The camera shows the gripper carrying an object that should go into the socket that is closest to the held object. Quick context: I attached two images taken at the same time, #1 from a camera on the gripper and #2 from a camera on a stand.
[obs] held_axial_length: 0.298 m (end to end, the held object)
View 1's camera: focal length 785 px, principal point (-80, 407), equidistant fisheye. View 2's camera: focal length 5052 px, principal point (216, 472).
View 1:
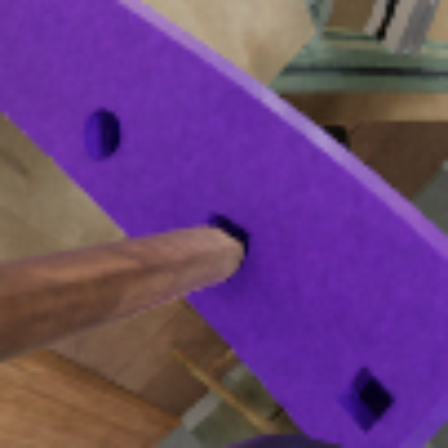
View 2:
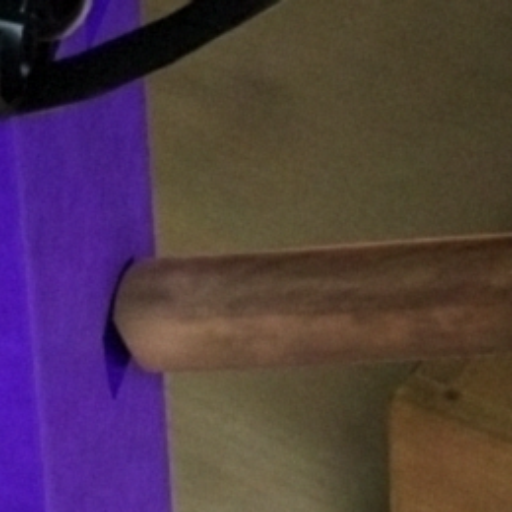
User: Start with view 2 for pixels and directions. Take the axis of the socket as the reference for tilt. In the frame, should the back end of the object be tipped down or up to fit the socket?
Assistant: down
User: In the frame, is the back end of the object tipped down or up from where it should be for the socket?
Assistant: up
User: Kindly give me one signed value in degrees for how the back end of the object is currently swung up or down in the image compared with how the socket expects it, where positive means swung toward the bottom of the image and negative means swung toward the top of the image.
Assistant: -8.9°
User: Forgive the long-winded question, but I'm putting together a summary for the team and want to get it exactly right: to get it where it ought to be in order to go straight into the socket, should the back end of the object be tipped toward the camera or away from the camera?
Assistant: Away
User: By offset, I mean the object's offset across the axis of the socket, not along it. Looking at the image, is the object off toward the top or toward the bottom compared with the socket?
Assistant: It's off toward the top of the image.
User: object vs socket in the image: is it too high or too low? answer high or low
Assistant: high
